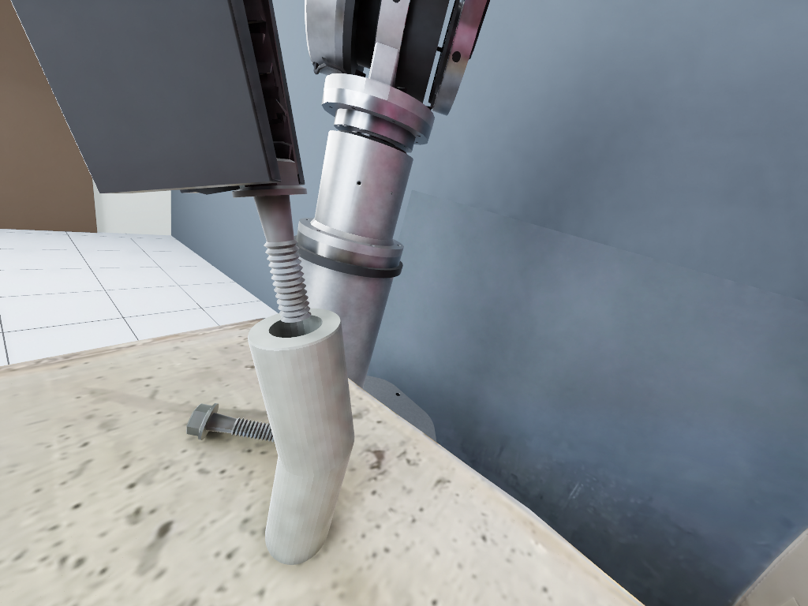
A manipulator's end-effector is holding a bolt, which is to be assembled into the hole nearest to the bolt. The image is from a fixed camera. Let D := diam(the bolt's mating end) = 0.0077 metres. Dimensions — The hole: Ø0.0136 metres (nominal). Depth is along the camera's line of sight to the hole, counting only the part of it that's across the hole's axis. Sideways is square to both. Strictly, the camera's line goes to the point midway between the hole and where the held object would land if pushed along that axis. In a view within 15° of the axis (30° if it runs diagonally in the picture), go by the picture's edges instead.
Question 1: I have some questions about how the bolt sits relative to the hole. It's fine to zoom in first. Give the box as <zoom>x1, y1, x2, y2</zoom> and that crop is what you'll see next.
<zoom>140, 210, 350, 420</zoom>
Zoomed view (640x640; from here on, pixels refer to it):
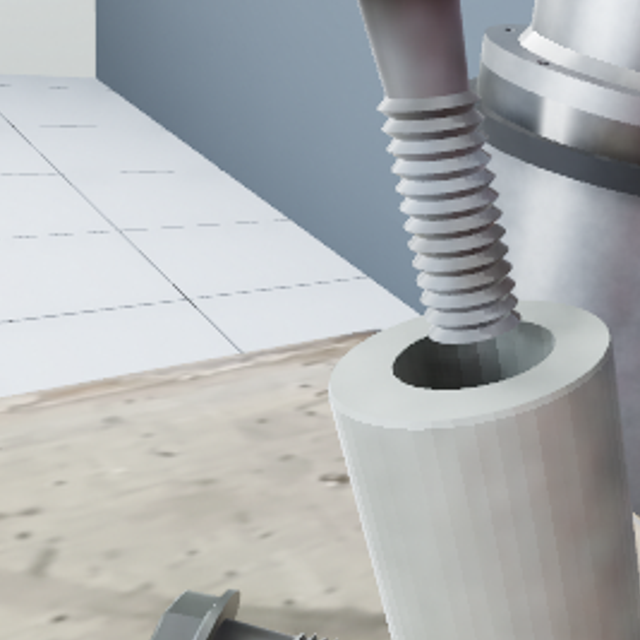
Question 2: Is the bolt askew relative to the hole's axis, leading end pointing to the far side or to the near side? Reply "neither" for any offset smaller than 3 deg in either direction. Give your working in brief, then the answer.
If it were straight, the bolt would be seen about 67° from end-on
It's seen about 69° from end-on
Its tail end leans 69 - 67 = 2° to the far side, so its leading end points to the near side
=> neither
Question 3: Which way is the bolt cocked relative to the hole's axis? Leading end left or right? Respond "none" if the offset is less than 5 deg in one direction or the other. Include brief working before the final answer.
Leading end at [475, 324]
20 mm back along its center line: [428, 92]
If it were straight, that would be at [433, 93]
The difference has a component of 4.9 px left
At about 13.65 px/mm, that's 4.9 / 13.65 = 0.4 mm
Its tail end leans asin(0.4 / 20) = 1° that way, so its leading end points right
=> none
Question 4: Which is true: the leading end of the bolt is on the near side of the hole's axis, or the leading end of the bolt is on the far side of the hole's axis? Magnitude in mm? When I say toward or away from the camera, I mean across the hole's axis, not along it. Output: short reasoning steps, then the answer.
Leading end at [475, 324], hole at [475, 352]
Gap along the axis ≈ 2.5 mm
Pushed straight in, it lands at [480, 350]
Its miss has a component of 0.5 px to the far side
Scale that way ≈ 4.69 px/mm
Offset = 0.5 / 4.69 = 0.1 mm
=> Far side, 0.1 mm
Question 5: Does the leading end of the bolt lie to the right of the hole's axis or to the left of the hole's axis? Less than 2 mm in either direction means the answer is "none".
none
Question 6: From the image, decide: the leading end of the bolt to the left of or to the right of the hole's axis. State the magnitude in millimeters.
Right, 0.4 mm
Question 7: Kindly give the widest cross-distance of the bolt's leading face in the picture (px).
95 px
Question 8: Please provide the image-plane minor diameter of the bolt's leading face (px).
33 px
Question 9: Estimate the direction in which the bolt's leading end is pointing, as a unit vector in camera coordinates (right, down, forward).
[0.05, 0.93, 0.37]
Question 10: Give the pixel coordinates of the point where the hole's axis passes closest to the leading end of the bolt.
[471, 325]
